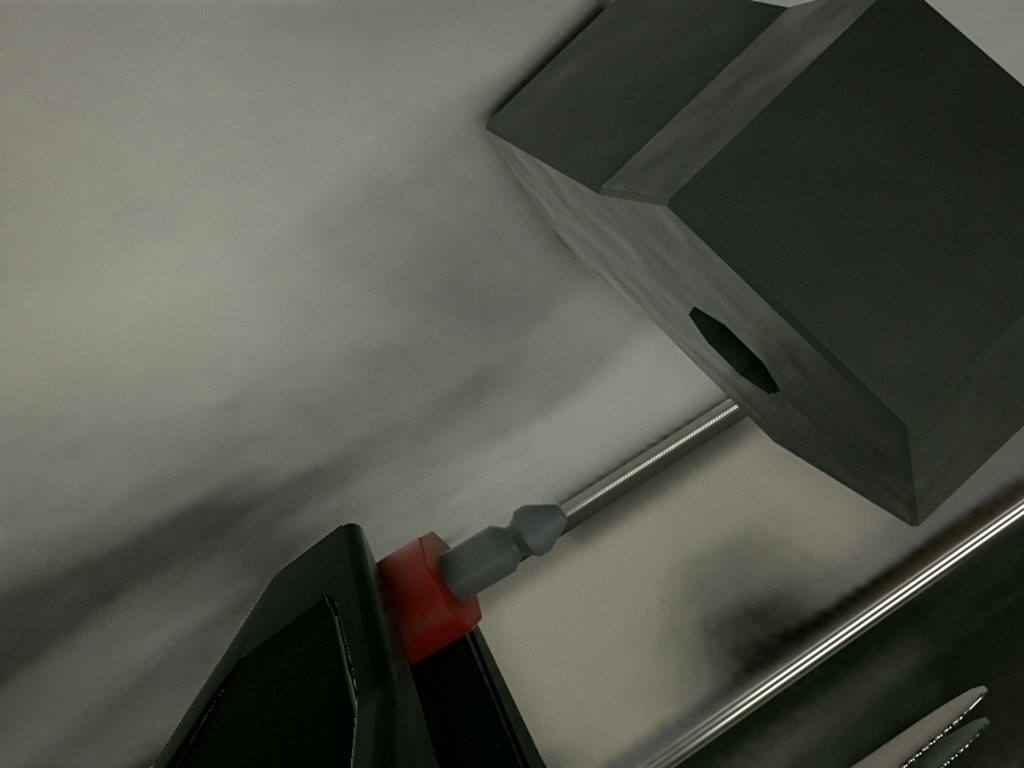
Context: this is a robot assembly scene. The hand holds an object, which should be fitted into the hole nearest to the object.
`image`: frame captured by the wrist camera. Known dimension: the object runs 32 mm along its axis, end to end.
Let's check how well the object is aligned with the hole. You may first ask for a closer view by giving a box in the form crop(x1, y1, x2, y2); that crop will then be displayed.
crop(350, 248, 870, 768)
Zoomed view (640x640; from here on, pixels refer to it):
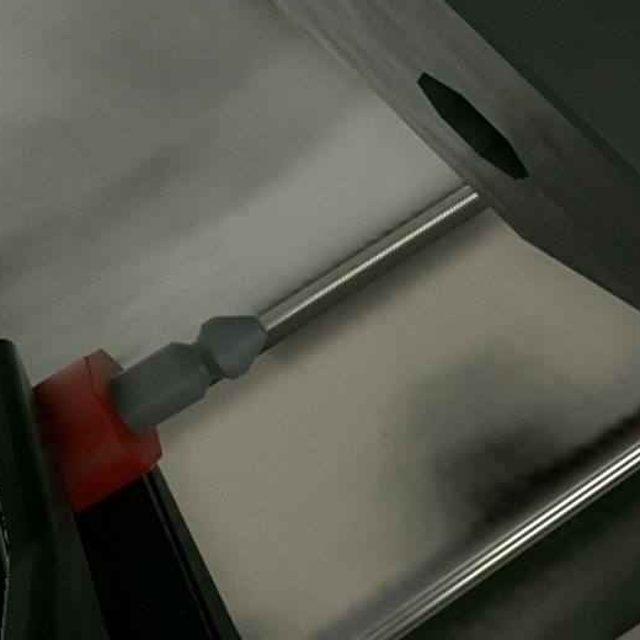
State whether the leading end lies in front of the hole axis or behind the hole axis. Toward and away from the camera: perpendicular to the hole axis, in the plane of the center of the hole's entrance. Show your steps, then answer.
Leading end at [262, 325], hole at [471, 127]
Gap along the axis ≈ 25.6 mm
Pushed straight in, it lands at [463, 132]
Its miss has a component of 8.8 px away from the viewer
Scale that way ≈ 2.34 px/mm
Offset = 8.8 / 2.34 = 3.8 mm
Final answer: Behind
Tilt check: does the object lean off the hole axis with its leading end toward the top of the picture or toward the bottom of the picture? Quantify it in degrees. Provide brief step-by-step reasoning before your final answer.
Leading end at [262, 325]
20 mm back along its center line: [83, 431]
If it were straight, that would be at [105, 475]
The difference has a component of 47.8 px toward the top of the picture
At about 10.82 px/mm, that's 47.8 / 10.82 = 4.4 mm
Its rear end leans asin(4.4 / 20) = 13° that way, so its leading end points toward the bottom of the picture
Final answer: 13 degrees down
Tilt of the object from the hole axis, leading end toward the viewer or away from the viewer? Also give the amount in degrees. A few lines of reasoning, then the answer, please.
If it were straight, the object would be seen about 94° from end-on
It's seen about 100° from end-on
Its rear end leans 100 - 94 = 6° away from the viewer, so its leading end points toward the viewer
Final answer: 6 degrees toward
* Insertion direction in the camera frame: [0.72, -0.69, 0.00]
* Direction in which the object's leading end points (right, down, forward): [0.84, -0.53, -0.14]
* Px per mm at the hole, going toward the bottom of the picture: 11.5
